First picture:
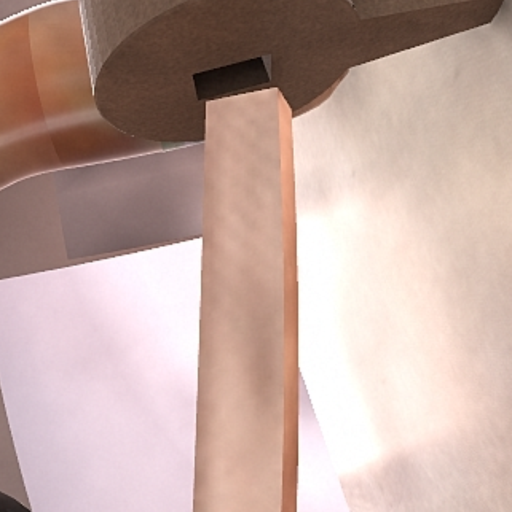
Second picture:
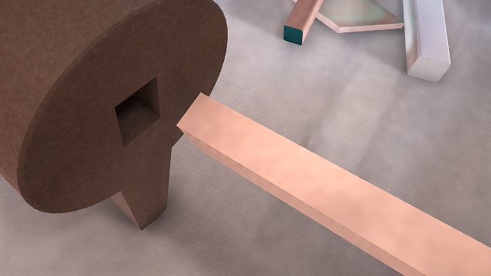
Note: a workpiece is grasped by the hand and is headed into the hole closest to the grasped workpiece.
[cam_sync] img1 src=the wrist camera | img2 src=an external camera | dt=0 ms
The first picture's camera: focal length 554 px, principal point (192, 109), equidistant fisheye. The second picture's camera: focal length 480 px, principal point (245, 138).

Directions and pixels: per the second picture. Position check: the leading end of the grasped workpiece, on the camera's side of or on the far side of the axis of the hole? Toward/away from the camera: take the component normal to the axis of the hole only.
far side

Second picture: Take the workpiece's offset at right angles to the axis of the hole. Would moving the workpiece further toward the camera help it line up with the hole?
Yes

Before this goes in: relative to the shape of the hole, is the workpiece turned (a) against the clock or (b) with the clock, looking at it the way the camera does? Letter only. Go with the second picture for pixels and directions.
a

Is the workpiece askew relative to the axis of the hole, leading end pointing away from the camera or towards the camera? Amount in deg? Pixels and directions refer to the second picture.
13 degrees away

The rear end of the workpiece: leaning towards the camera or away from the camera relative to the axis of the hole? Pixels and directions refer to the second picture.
towards

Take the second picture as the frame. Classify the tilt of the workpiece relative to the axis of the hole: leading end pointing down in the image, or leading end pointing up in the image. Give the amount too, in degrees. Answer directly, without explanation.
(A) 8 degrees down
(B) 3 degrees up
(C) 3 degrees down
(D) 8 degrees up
A
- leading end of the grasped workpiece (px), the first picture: (249, 105)
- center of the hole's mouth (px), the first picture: (233, 78)
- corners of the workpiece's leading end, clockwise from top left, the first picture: (206, 101), (277, 87), (291, 109), (223, 121)
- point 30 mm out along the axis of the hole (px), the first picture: (263, 172)
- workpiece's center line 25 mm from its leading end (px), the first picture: (250, 197)
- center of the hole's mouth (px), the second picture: (139, 113)
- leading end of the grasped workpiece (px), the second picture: (200, 123)
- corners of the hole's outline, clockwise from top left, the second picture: (114, 107), (156, 75), (160, 118), (123, 147)
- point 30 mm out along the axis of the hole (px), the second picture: (211, 176)
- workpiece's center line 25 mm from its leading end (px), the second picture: (265, 160)
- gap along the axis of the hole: 15.2 mm
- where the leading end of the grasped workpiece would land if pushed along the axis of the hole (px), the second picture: (166, 93)
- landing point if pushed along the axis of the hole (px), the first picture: (233, 57)

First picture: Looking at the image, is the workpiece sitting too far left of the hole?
No

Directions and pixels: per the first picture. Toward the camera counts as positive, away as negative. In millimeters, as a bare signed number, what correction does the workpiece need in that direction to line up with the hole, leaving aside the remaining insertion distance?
-10.8

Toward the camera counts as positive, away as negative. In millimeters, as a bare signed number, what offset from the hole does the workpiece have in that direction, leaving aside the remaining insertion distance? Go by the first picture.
10.8
